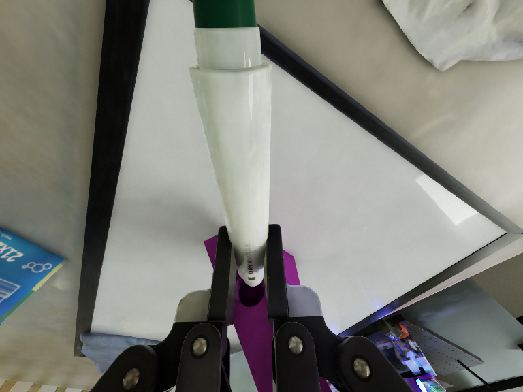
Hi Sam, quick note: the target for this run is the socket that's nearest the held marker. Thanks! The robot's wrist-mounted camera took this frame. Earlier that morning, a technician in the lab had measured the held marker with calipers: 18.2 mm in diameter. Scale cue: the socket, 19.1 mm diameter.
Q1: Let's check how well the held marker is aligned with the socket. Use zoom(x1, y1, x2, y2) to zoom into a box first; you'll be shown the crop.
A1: zoom(200, 210, 330, 340)
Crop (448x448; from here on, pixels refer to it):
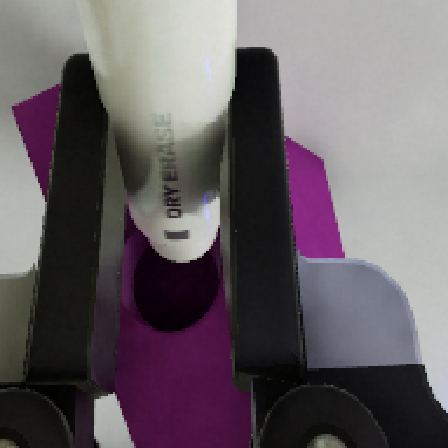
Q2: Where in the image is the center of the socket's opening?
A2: [169, 271]
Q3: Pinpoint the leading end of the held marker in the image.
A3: [182, 226]
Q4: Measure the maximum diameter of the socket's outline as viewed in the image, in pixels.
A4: 117
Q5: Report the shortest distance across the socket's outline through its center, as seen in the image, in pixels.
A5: 104
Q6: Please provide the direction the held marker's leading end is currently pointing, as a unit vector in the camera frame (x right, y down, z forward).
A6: [0.01, 0.71, 0.70]
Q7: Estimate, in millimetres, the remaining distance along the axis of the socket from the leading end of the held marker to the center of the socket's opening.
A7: Can't tell exactly when looking along the axis: probably 0 to 10 mm. A look from the side would help.
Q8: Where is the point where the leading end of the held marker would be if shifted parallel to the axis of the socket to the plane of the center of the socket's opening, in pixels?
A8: [182, 228]
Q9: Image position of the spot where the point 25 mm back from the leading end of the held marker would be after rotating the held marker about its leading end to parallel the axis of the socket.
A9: [176, 201]
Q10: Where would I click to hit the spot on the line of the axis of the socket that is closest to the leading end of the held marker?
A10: [168, 270]
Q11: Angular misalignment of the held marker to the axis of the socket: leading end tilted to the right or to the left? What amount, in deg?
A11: 1° right
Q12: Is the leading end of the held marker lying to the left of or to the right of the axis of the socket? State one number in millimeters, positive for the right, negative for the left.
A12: 2.3
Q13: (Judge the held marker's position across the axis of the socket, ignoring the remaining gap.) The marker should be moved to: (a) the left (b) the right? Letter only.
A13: a
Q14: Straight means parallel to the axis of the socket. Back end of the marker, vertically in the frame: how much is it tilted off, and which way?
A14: 13°, up
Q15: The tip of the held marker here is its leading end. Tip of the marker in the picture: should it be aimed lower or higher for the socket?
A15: higher
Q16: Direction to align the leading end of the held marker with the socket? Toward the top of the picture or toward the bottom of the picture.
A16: down
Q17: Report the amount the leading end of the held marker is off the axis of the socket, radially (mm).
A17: 7.7
